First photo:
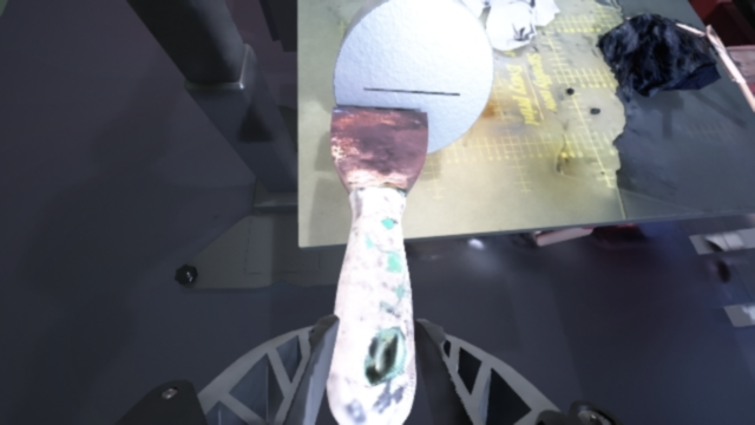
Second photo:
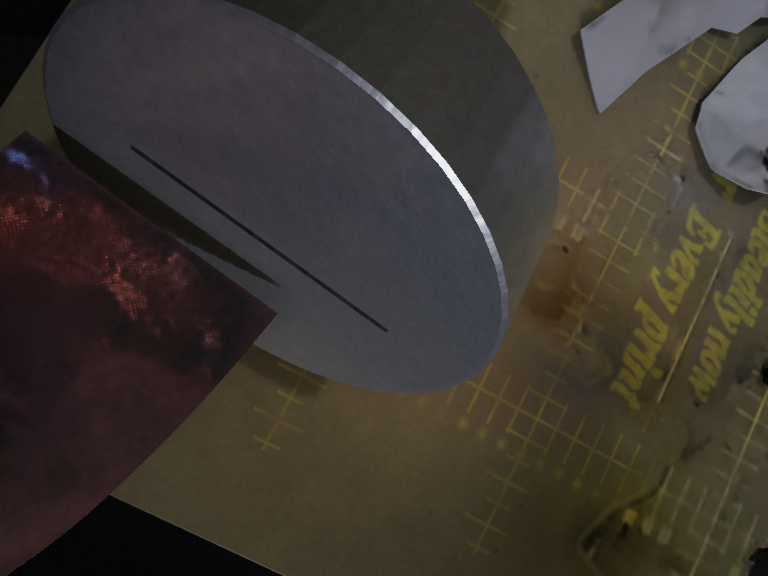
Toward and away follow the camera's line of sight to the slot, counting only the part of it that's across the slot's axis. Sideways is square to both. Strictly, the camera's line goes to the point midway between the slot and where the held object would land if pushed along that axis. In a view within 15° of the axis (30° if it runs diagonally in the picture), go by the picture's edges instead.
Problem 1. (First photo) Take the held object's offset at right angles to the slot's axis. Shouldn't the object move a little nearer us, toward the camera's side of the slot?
Yes
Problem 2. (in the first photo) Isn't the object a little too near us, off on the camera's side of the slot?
No
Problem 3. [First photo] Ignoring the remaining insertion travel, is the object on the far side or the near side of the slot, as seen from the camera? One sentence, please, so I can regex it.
It is on the far side.
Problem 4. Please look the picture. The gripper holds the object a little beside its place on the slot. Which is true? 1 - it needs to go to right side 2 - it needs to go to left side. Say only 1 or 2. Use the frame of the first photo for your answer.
1
